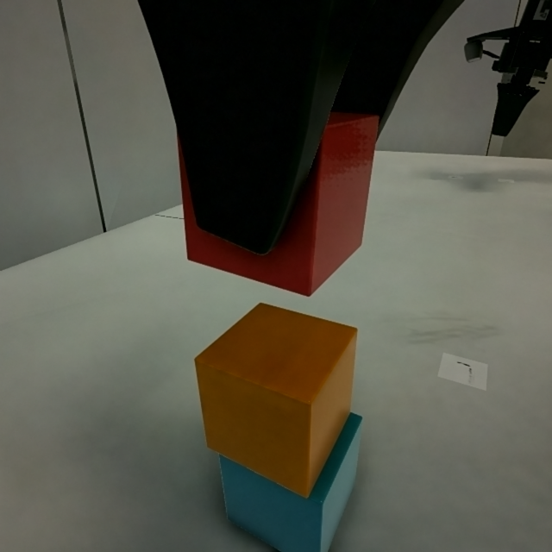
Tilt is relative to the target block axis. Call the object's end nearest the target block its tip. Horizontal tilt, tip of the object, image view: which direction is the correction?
Right

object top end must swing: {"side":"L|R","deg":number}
{"side":"L","deg":3}

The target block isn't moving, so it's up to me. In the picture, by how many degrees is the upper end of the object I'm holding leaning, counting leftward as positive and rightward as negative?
-3°

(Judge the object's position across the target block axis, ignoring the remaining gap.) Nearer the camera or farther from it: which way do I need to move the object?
Nearer the camera.

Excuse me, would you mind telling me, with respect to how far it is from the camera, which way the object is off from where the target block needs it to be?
Too far from the camera
